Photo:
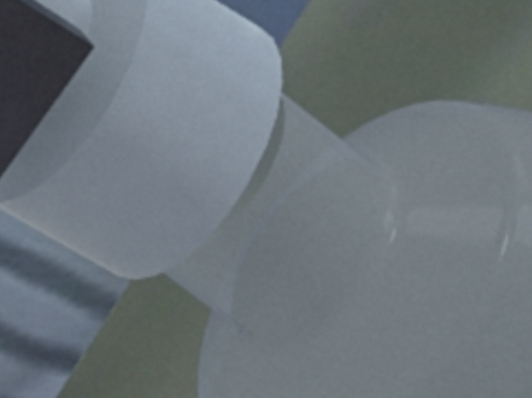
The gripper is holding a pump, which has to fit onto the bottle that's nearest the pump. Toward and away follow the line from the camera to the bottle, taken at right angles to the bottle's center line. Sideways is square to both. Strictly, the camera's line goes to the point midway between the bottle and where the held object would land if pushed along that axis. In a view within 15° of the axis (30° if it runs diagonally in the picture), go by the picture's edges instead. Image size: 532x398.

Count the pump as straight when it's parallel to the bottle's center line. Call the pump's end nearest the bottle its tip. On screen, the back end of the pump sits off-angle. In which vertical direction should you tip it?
Up
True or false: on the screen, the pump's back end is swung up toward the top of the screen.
False
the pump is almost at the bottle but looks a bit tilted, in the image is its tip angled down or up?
its tip is angled up.
